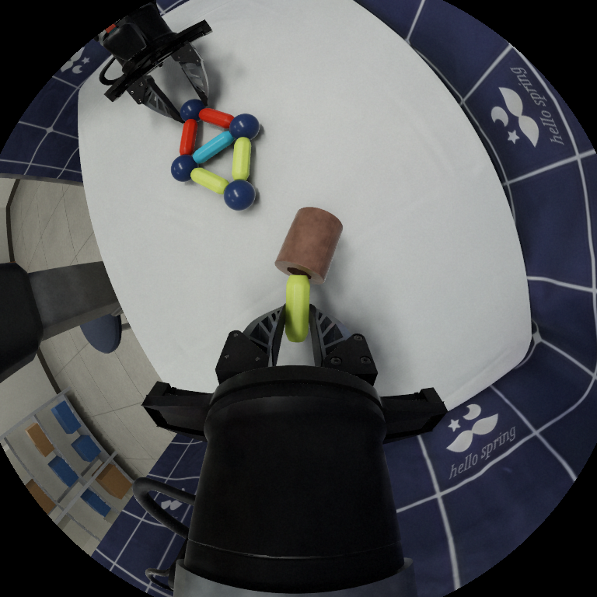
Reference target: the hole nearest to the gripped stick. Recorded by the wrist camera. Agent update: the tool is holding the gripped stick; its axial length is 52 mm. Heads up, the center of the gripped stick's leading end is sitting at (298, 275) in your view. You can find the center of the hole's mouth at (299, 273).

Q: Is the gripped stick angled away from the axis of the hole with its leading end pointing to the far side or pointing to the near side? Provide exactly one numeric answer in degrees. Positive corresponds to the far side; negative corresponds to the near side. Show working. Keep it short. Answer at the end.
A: If it were straight, the gripped stick would be seen about 75° from end-on
It's seen about 90° from end-on
Its rear end leans 90 - 75 = 15° to the far side, so its leading end points to the near side
=> -15
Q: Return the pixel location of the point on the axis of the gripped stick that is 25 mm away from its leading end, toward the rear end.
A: (297, 307)
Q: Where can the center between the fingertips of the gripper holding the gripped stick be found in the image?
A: (297, 304)
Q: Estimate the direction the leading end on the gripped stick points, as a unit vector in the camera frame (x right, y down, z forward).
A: [0.03, -0.99, -0.11]
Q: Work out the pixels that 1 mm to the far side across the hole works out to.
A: 0.3
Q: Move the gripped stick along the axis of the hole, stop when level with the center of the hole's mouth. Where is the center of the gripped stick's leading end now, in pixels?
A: (299, 271)
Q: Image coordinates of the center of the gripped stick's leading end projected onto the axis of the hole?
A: (297, 276)
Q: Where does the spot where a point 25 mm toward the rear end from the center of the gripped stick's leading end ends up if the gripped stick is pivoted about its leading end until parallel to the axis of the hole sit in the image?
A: (286, 304)
